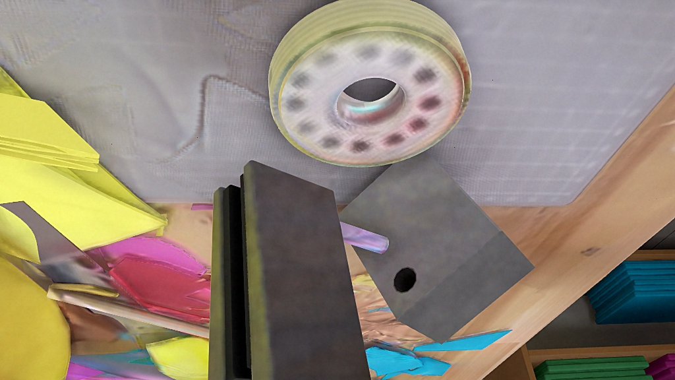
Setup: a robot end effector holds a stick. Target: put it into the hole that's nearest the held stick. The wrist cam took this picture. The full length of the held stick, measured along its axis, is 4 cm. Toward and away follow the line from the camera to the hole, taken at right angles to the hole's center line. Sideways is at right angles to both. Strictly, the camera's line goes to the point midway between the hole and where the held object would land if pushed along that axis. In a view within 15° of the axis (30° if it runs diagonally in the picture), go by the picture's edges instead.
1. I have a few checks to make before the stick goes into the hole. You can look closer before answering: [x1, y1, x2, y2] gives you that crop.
[340, 220, 480, 360]
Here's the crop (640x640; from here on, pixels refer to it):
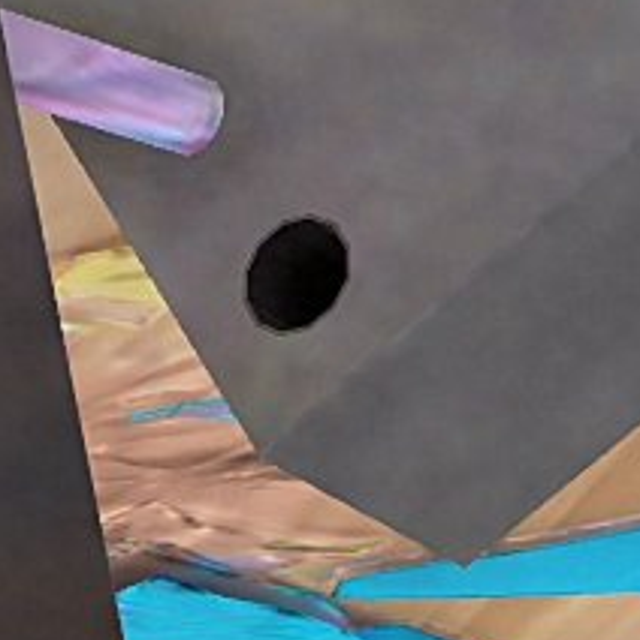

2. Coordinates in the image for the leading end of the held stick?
(195, 116)

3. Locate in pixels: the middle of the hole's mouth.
(296, 274)

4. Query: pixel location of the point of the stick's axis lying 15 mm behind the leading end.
(50, 68)

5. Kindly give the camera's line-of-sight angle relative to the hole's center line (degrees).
34 degrees

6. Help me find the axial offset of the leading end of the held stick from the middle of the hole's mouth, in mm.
6 mm

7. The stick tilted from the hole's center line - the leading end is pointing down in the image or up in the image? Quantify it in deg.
up, 12 degrees

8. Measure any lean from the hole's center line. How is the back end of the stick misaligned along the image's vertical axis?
Tilted down

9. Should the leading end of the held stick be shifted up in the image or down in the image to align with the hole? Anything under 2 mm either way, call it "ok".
down

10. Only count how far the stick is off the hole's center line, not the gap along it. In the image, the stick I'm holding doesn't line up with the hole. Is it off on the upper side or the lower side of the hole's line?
upper

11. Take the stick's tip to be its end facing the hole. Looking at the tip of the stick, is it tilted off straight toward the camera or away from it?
Toward

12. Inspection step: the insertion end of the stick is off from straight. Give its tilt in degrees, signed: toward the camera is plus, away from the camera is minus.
5°

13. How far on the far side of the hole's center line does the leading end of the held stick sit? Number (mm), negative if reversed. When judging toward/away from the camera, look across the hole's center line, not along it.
11

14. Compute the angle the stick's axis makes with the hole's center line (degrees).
13 degrees
